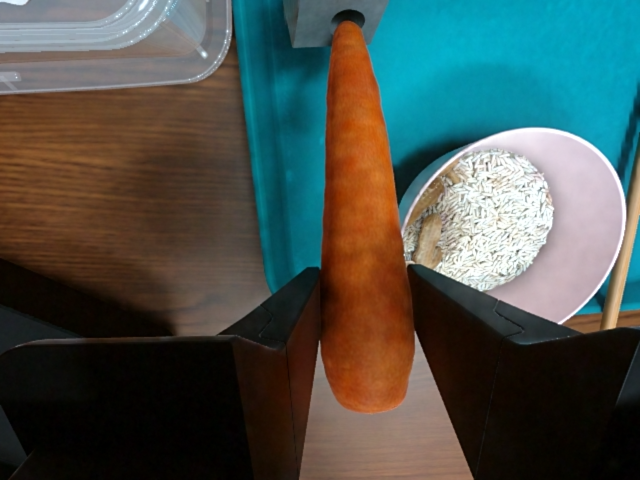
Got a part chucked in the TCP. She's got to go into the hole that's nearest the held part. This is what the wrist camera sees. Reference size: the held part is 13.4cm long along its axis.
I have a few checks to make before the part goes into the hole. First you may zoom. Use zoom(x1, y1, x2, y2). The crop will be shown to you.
zoom(260, 10, 410, 160)
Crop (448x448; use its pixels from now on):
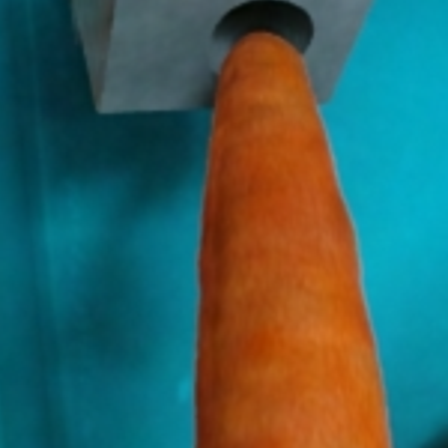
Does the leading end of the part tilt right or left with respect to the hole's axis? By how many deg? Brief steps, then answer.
Leading end at (259, 41)
50 mm back along its center line: (283, 428)
If it were straight, that would be at (350, 421)
The difference has a component of 66.9 px left
At about 8.91 px/mm, that's 66.9 / 8.91 = 7.5 mm
Its tail end leans asin(7.5 / 50) = 9° that way, so its leading end points right
Answer: 9° right
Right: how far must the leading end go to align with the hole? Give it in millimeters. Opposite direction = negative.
+0.1
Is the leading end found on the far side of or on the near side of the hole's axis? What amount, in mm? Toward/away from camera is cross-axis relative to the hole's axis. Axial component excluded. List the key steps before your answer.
Leading end at (259, 41), hole at (260, 40)
Gap along the axis ≈ 2.1 mm
Pushed straight in, it lands at (255, 26)
Its miss has a component of 15.1 px to the near side
Scale that way ≈ 6.07 px/mm
Offset = 15.1 / 6.07 = 2.5 mm
Answer: 2.5 mm to the near side
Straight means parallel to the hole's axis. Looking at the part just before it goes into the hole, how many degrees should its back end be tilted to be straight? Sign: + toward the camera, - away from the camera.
-2°
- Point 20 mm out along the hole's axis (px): (294, 183)
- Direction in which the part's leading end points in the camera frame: [-0.04, -0.99, 0.16]
